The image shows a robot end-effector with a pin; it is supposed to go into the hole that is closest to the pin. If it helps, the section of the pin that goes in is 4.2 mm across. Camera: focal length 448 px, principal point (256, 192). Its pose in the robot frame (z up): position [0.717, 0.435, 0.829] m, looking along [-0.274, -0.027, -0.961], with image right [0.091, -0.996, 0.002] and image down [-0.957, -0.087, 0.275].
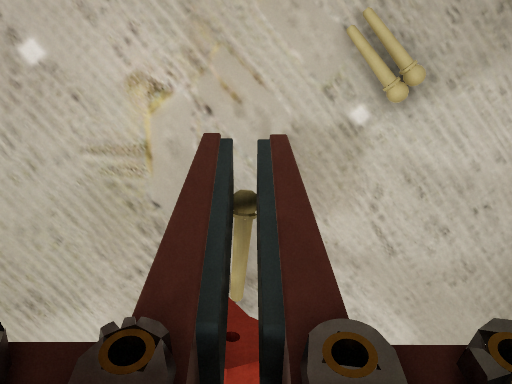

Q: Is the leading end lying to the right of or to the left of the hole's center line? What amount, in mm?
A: 0.4 mm right
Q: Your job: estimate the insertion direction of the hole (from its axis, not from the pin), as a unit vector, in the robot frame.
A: [-1.00, 0.00, 0.00]
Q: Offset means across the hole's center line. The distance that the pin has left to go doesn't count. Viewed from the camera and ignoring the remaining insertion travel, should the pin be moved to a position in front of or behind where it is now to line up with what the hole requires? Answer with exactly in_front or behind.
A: behind
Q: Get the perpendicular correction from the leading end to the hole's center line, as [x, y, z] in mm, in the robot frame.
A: [0.0, 0.4, -6.0]
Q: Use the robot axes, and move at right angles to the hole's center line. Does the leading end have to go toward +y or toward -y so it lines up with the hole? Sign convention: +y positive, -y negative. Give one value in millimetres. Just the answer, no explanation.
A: 0.4
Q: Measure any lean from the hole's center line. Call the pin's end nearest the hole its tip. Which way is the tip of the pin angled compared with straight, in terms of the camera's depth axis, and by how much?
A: Toward the camera, 7°
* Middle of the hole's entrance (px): (231, 336)
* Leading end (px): (236, 299)
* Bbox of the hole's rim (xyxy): [222, 331, 240, 341]
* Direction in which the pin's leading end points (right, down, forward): [-0.09, 0.98, 0.16]
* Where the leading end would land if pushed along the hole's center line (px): (231, 349)
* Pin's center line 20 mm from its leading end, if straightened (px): (242, 230)
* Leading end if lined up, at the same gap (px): (235, 288)
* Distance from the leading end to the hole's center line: 6.0 mm
